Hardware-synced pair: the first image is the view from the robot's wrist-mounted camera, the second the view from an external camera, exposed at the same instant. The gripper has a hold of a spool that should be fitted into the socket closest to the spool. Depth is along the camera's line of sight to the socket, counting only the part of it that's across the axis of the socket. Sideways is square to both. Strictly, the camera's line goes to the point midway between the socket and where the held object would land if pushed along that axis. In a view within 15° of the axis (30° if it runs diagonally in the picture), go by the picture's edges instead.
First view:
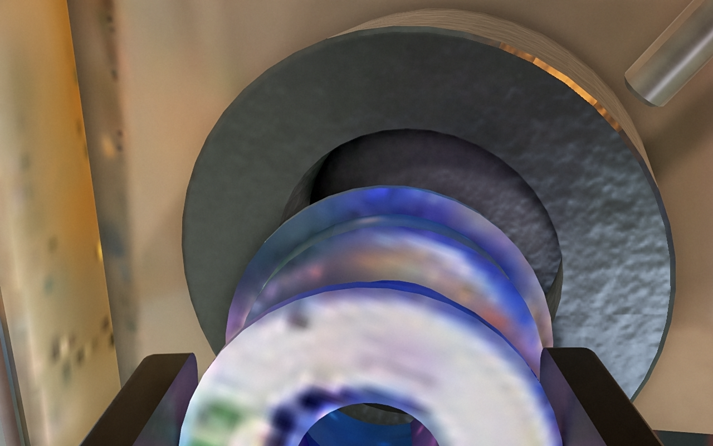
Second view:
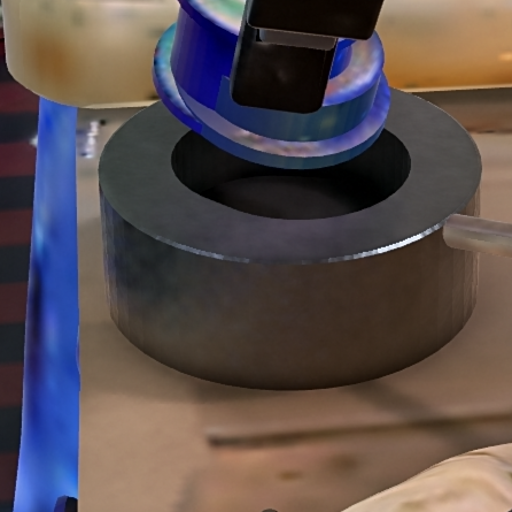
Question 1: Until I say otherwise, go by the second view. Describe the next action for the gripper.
Swing the spool's back end 12° left and 13° away from the camera, pivoting on its leading end. Shift the spool 5.1 mm right and 0.7 mm toward the camera. Then guide it straight in.
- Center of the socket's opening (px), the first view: [407, 282]
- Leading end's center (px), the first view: [382, 355]
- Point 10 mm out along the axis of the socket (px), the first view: [397, 305]
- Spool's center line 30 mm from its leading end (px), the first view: [380, 427]
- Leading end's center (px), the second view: [268, 90]
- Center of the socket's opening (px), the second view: [290, 160]
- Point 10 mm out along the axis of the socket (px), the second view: [290, 125]
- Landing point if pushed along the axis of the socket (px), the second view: [270, 159]
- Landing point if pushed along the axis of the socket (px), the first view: [404, 305]
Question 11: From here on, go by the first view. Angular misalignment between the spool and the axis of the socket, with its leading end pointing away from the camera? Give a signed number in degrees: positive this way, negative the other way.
+16
